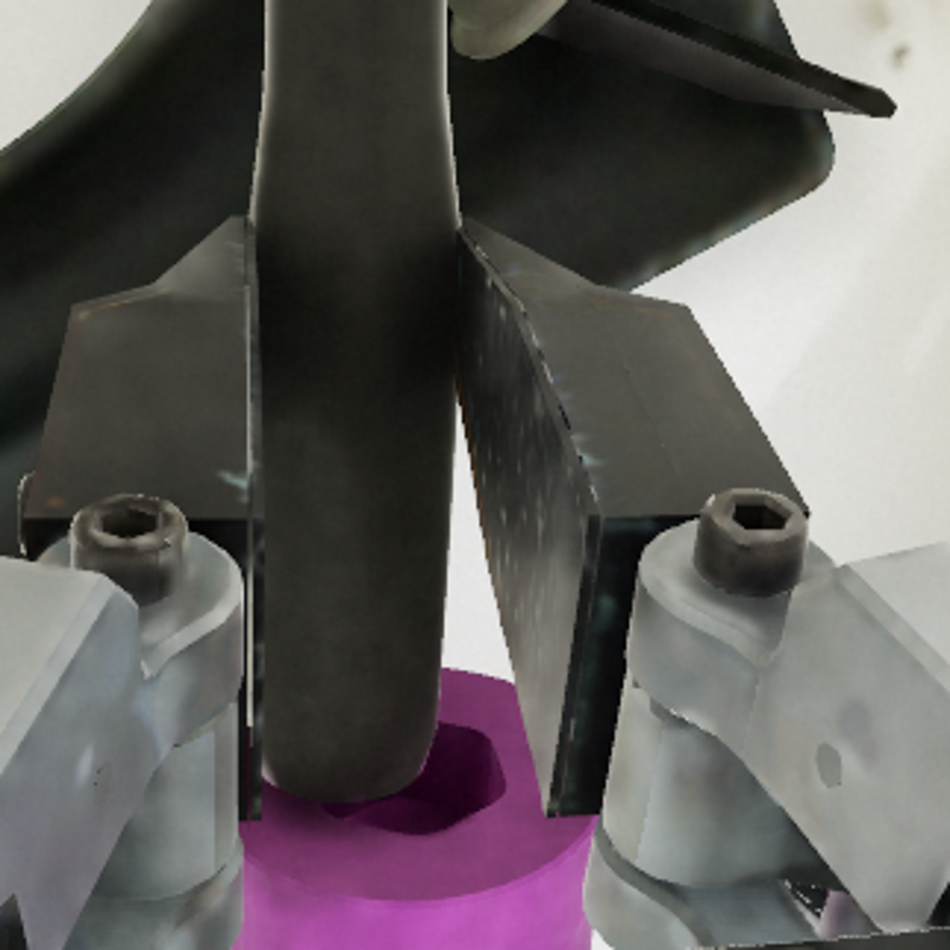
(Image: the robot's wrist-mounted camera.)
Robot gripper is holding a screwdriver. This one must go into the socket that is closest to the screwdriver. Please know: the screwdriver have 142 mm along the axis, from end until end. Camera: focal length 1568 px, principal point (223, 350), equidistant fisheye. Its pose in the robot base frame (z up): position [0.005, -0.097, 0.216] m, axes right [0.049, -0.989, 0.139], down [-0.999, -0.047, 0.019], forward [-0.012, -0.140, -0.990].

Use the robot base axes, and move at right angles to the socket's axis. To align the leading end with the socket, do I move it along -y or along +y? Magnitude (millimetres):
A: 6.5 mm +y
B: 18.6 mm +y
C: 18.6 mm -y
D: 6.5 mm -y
D
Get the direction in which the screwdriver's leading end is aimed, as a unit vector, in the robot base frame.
[-0.95, -0.09, -0.29]
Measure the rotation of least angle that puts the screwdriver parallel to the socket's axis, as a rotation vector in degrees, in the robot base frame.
[-1, -3, 4]
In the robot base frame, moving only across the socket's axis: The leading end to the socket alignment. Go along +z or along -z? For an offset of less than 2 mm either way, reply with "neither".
neither
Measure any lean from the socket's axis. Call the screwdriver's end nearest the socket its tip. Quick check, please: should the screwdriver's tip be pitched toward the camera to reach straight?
No
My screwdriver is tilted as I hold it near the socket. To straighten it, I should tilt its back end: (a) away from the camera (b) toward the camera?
b
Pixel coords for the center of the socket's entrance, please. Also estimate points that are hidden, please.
(407, 772)
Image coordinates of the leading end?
(338, 766)
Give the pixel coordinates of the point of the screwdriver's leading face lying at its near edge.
(337, 816)
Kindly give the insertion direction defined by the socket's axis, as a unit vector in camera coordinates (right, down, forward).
[0.06, 0.93, 0.37]
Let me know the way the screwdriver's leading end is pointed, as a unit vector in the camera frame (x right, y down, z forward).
[0.00, 0.95, 0.31]
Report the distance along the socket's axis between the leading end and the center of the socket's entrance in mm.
1.2 mm
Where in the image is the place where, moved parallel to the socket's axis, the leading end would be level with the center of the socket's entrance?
(338, 776)
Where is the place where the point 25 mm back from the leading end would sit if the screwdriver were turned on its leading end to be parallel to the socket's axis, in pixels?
(330, 537)
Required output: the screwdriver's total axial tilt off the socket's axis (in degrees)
5
